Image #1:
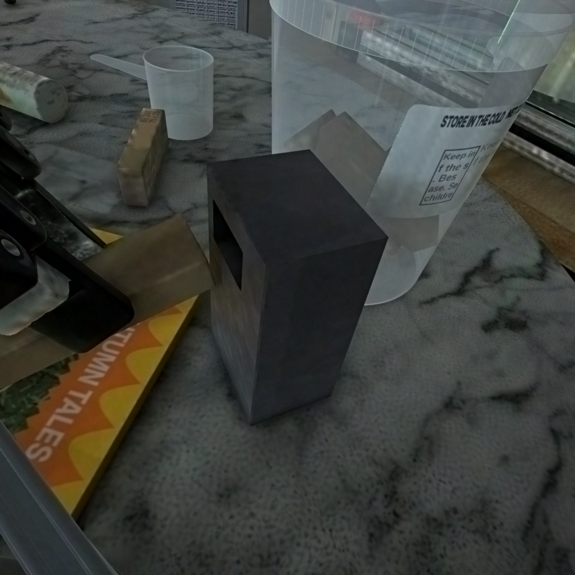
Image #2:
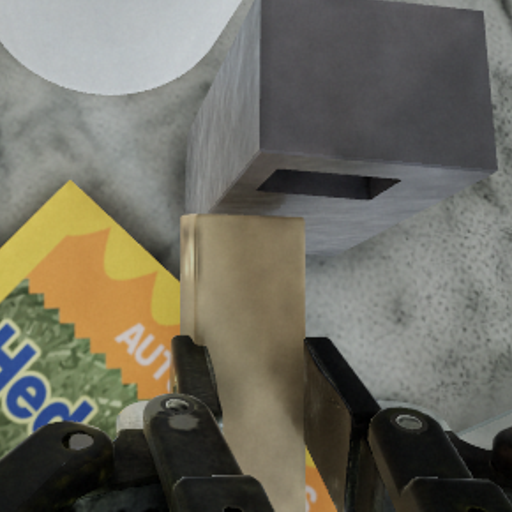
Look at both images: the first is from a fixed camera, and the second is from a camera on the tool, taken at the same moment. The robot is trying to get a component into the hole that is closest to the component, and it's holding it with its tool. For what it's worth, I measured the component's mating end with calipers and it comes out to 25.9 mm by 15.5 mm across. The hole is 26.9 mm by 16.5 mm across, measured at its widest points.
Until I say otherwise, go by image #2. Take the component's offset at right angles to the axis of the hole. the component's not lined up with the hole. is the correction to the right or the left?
to the right
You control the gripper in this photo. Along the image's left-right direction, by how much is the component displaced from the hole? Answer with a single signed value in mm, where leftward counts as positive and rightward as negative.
+18.8 mm
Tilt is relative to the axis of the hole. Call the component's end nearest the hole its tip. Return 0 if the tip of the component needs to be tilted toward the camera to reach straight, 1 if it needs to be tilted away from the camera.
1
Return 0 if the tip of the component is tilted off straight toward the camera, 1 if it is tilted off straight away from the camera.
0
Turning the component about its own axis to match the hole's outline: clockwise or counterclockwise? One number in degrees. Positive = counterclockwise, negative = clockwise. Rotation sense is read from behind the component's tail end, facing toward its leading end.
4
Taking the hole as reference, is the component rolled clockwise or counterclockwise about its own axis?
Clockwise
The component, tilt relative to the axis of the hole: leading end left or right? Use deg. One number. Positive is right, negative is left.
1
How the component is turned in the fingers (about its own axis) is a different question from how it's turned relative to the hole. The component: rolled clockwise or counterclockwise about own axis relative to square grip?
Clockwise
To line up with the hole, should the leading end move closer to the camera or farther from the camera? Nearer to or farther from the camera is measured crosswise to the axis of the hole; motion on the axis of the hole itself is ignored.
Closer
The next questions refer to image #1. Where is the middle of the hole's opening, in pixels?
(226, 244)
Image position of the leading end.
(199, 248)
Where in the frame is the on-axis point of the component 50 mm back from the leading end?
(57, 310)
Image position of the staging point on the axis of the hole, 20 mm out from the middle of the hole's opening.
(161, 258)
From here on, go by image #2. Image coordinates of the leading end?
(240, 215)
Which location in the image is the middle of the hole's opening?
(326, 185)
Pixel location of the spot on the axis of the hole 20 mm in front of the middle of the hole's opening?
(327, 276)
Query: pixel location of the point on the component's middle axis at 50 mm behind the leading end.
(237, 434)
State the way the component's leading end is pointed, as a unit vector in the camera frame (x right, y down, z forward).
[0.02, -1.00, 0.05]
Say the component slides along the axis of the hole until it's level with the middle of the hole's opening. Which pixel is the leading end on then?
(241, 196)
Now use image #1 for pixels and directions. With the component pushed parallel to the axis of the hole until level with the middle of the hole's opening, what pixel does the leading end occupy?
(212, 246)
